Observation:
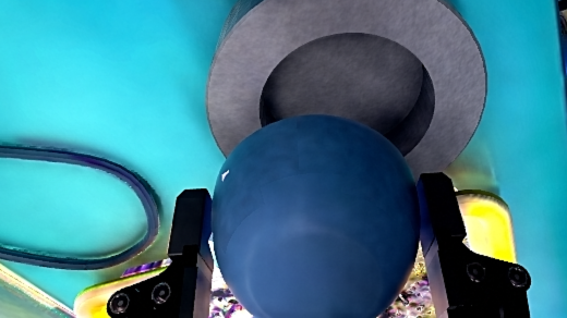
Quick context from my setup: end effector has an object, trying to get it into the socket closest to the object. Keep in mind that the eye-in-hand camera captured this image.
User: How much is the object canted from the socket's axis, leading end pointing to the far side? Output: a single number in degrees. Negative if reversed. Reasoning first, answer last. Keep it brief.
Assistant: If it were straight, the object would be seen about 47° from end-on
It's seen about 35° from end-on
Its rear end leans 47 - 35 = 12° to the near side, so its leading end points to the far side
=> +12
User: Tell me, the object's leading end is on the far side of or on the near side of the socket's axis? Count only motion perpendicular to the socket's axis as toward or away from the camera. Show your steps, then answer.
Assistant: Leading end at (315, 205), socket at (347, 113)
Gap along the axis ≈ 37.5 mm
Pushed straight in, it lands at (311, 131)
Its miss has a component of 14.3 px to the far side
Scale that way ≈ 2.17 px/mm
Offset = 14.3 / 2.17 = 6.6 mm
=> Far side
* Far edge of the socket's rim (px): (352, 176)
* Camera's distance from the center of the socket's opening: 16.6 cm
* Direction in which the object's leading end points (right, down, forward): [-0.03, -0.42, 0.91]
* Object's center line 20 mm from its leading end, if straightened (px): (318, 260)
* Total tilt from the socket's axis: 11°
